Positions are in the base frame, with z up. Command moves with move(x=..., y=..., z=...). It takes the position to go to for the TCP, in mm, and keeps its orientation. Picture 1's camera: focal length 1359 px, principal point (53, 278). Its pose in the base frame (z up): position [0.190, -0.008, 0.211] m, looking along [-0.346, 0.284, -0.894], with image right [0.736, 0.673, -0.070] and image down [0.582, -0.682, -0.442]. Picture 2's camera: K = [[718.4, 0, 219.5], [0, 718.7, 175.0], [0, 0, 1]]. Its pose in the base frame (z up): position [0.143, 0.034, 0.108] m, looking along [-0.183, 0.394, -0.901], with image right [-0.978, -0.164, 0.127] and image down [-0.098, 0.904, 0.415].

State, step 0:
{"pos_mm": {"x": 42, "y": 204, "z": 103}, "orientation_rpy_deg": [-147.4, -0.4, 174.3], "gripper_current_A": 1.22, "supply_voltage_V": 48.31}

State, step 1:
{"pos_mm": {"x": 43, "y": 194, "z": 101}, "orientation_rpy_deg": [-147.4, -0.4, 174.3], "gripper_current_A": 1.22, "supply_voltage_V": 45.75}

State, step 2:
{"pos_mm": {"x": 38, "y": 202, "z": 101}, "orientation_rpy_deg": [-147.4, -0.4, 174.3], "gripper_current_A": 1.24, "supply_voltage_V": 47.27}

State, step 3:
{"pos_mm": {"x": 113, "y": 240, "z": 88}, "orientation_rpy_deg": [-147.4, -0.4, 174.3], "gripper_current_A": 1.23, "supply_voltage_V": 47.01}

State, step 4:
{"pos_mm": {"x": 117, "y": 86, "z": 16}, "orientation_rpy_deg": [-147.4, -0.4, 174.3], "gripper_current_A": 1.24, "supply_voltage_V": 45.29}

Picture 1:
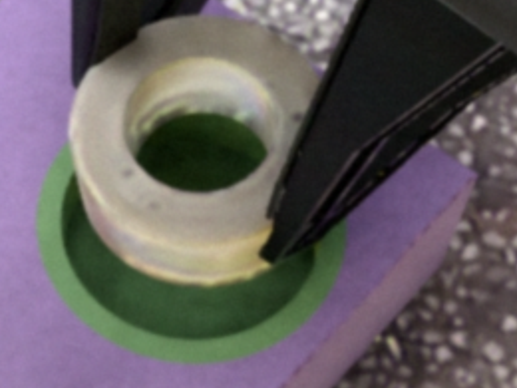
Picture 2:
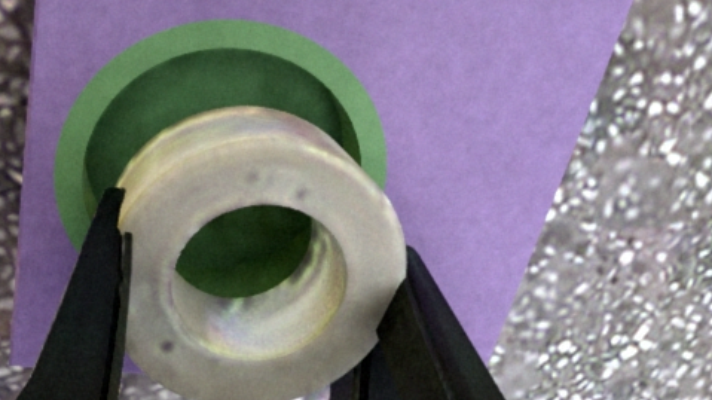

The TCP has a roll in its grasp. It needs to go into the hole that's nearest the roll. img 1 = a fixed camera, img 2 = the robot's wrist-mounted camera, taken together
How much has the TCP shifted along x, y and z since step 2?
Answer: {"x": 79, "y": -116, "z": -85}
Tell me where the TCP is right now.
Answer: {"x": 117, "y": 86, "z": 16}
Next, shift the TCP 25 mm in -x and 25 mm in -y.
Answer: move(x=92, y=61, z=16)
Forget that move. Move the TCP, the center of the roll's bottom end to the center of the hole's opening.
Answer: move(x=120, y=79, z=13)
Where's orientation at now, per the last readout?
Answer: [-147.4, -0.4, 174.3]
